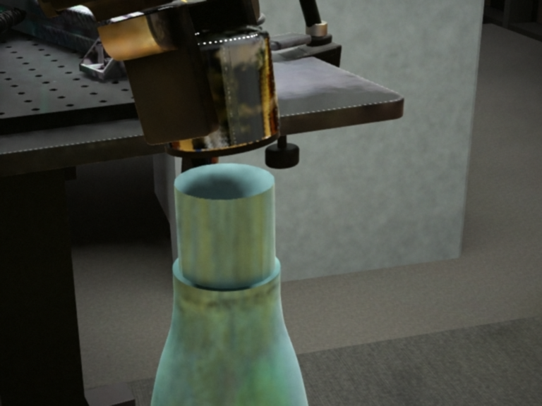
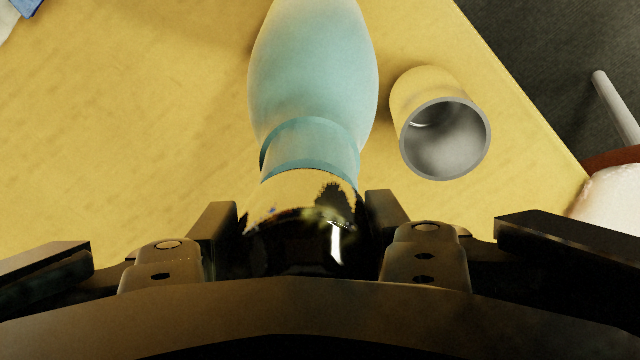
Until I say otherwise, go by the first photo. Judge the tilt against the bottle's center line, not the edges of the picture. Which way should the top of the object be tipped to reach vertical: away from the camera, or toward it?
toward

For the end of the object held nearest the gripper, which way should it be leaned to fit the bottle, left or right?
right

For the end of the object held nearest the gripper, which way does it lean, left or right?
left

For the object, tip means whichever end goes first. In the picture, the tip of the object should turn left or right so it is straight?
left
